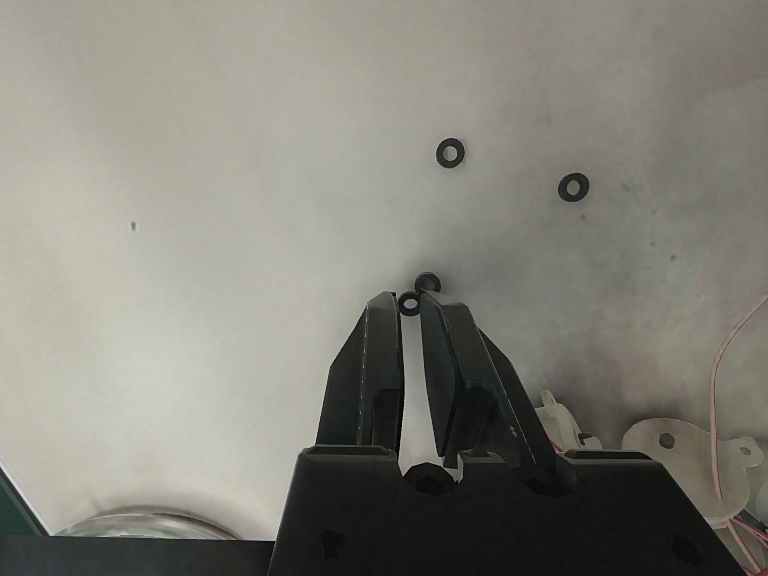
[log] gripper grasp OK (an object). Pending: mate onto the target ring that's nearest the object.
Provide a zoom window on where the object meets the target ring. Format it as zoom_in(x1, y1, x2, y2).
zoom_in(350, 250, 450, 350)
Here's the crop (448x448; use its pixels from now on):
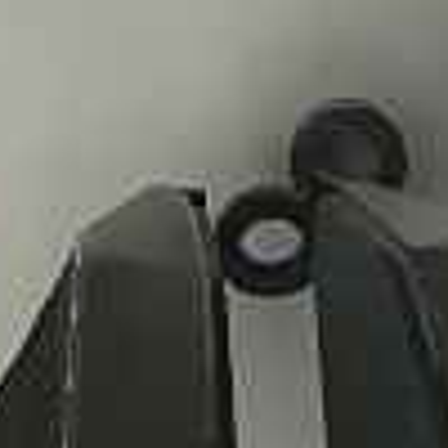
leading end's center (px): [270, 235]
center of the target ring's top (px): [348, 165]
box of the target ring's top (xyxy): [289, 107, 408, 222]
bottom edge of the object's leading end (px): [268, 286]
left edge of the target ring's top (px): [289, 164]
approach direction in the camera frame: [0.06, -0.21, 0.98]
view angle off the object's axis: 30 degrees
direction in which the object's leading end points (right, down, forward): [0.01, -0.45, 0.89]
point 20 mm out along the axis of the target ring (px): [371, 226]
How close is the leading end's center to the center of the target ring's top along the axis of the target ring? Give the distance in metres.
Hard to tell when looking along the axis: probably 0.0000 to 0.0090 m. A side view would settle it.
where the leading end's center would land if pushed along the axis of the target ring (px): [269, 228]
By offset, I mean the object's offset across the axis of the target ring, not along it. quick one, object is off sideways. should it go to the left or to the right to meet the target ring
to the right
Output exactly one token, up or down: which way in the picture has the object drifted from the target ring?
down
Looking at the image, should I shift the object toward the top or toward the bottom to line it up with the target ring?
Shift it toward the top of the image.
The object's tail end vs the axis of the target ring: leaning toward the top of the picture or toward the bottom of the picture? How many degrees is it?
Hard to tell from this view: somewhere between 1 degree down and 41 degrees down. I'd look again from closer, or from another side.
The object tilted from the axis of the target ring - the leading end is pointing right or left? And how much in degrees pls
Hard to tell from this view: probably between 21 degrees left and 19 degrees right. A closer look or another angle would help.
